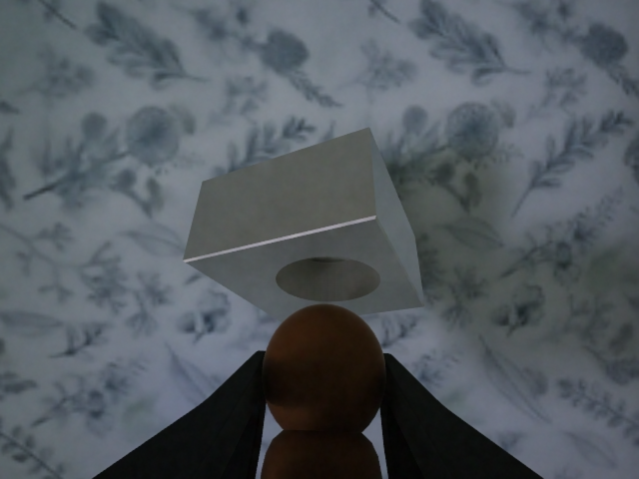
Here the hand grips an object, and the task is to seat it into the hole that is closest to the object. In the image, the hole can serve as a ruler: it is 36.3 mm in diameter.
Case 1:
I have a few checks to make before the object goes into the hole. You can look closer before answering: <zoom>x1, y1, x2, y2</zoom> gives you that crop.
<zoom>200, 119, 560, 479</zoom>
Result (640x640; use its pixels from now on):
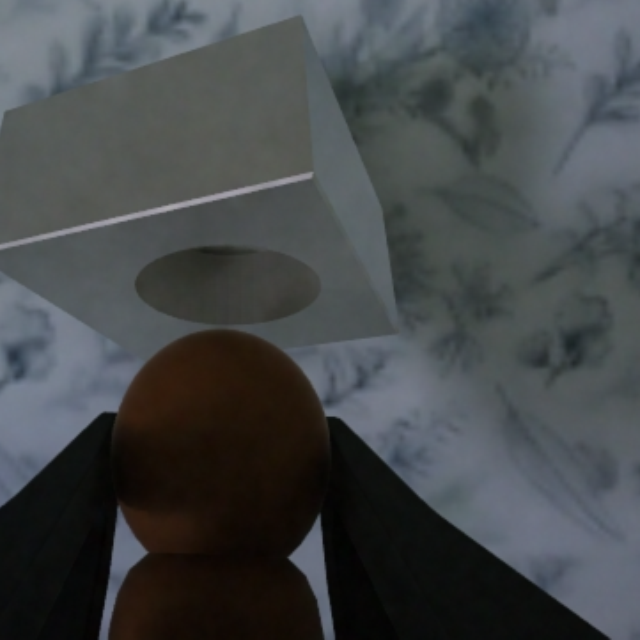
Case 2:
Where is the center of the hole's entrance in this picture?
[227, 290]
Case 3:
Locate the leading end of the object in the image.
[223, 333]
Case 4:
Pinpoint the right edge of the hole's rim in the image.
[320, 291]
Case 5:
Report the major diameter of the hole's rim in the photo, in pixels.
186
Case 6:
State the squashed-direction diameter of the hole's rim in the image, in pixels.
79
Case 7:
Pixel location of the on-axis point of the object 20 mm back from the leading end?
[220, 451]
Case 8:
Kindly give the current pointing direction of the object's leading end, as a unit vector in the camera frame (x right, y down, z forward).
[0.03, -0.88, 0.48]
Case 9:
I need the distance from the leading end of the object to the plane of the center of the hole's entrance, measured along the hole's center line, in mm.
11.4
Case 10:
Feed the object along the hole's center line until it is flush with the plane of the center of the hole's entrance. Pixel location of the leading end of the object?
[223, 276]
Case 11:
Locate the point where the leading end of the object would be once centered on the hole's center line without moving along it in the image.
[227, 345]
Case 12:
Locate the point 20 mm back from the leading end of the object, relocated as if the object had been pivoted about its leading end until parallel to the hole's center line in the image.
[221, 450]
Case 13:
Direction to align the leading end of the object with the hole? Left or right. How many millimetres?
0.8 mm right
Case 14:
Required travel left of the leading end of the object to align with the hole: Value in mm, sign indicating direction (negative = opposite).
-0.8
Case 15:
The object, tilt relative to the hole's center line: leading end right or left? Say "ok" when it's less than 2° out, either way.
ok
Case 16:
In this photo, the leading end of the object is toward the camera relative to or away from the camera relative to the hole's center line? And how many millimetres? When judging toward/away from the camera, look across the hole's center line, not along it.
6.3 mm toward
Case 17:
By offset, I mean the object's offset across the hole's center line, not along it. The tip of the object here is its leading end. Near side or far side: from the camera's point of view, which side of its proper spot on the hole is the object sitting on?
Near side
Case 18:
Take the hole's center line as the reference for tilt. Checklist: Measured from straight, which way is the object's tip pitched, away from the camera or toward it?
The tip is pitched 3° toward the camera.
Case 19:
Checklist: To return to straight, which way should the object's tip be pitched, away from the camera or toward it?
The tip should be pitched 3° away from the camera.
